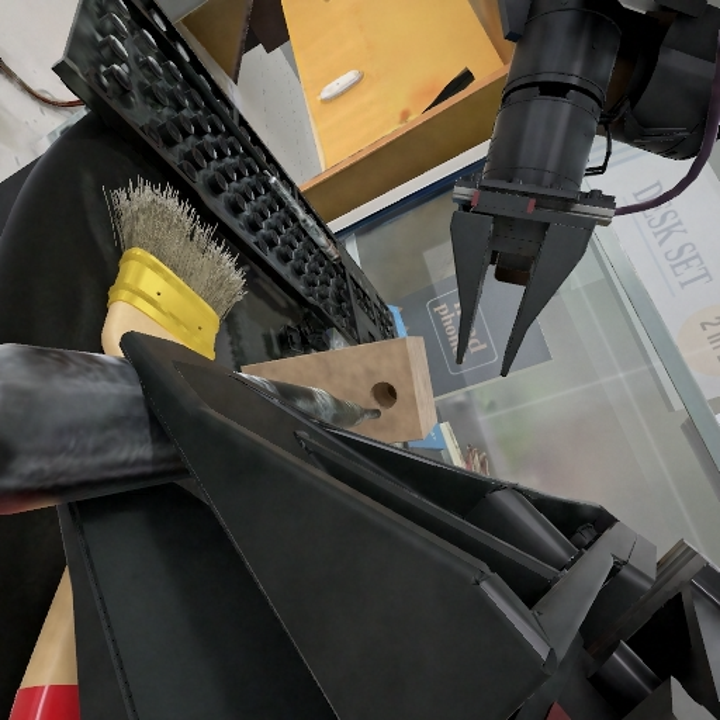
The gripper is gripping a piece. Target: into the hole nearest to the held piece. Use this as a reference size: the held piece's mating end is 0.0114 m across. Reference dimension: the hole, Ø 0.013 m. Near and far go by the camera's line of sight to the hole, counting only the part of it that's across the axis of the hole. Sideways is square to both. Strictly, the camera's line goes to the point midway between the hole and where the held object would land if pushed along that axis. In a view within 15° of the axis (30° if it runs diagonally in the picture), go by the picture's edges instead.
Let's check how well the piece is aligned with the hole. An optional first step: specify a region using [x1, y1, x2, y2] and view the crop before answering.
[310, 310, 460, 460]
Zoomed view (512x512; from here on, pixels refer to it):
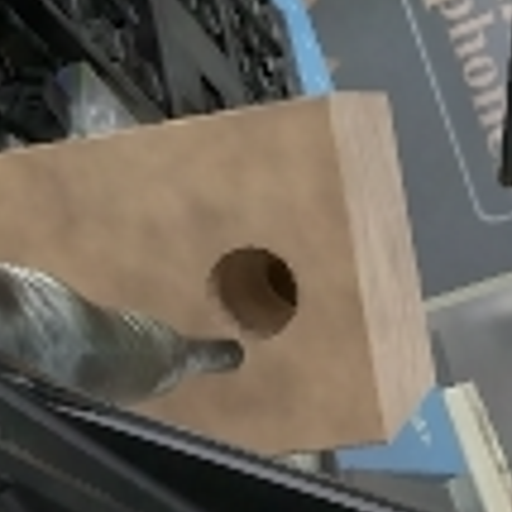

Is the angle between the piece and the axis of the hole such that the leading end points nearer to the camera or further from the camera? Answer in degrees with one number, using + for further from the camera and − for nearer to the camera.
-3

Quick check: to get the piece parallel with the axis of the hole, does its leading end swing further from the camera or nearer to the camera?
further

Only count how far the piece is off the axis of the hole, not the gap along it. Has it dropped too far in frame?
Yes

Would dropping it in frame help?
No

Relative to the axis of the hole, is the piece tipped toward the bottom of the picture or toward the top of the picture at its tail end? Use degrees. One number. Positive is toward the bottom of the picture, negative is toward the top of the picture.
-10

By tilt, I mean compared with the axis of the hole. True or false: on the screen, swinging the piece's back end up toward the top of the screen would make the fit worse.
True
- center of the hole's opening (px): [251, 294]
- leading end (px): [228, 354]
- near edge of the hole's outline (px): [292, 271]
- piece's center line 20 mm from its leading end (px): [161, 357]
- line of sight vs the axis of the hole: 16°
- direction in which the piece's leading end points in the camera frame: [0.41, 0.09, 0.91]
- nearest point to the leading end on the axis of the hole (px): [222, 308]
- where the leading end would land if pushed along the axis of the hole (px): [256, 337]
